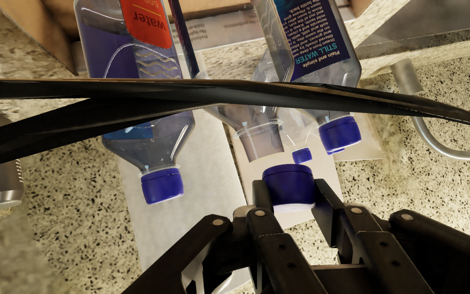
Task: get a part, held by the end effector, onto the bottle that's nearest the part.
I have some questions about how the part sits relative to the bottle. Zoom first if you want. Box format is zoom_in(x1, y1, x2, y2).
zoom_in(240, 110, 350, 220)
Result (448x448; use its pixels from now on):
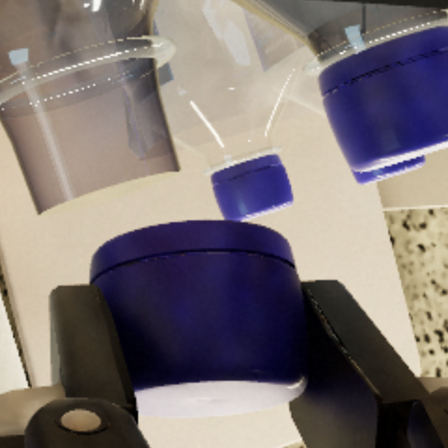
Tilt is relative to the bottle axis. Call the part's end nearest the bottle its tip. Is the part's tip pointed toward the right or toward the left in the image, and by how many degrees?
Toward the right, 12°
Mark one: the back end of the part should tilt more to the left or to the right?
right
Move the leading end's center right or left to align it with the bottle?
left
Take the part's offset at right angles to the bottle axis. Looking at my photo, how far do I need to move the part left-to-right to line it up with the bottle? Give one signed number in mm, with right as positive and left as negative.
-8.6 mm
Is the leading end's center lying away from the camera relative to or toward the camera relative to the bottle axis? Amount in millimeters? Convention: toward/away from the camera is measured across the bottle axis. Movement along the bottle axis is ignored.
Can't tell exactly from this view: probably between 14.0 mm toward and 1.0 mm away. A closer look or another angle would help.
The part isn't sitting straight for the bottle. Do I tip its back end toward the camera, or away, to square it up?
Away
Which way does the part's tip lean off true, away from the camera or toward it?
Away
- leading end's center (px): [188, 252]
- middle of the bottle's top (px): [109, 194]
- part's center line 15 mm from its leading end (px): [198, 352]
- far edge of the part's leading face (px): [189, 280]
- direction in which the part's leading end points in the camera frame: [-0.02, -0.92, 0.40]
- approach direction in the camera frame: [-0.29, -0.95, 0.15]
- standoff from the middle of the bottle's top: 11.9 mm
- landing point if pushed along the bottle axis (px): [163, 175]
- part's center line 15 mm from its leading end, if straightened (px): [221, 351]
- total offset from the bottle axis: 9.5 mm
